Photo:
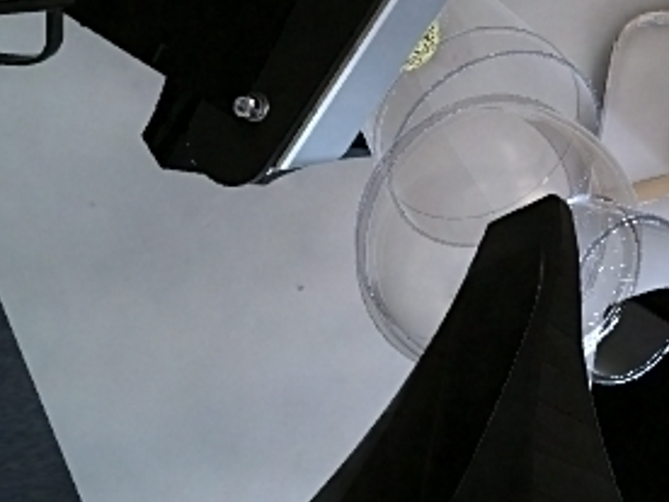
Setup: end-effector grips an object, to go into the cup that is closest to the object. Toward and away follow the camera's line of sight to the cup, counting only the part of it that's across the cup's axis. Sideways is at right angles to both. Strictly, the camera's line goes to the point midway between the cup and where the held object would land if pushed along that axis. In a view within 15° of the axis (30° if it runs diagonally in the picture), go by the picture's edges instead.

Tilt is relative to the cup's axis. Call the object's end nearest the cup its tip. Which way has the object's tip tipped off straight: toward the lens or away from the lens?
Away from the lens, by 18.3°.

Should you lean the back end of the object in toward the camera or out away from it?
away

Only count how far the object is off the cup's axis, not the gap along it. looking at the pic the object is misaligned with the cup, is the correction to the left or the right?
to the right

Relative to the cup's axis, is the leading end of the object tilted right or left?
Left

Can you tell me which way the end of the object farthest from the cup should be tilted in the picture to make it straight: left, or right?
Left

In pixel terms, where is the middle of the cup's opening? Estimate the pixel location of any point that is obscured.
(503, 159)

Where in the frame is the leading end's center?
(476, 227)

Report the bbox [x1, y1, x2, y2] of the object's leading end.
[353, 104, 573, 343]

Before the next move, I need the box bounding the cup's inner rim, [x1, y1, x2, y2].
[393, 55, 598, 243]

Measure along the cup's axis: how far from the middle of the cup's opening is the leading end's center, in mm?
27.2 mm

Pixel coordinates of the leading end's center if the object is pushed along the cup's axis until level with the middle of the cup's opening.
(449, 180)
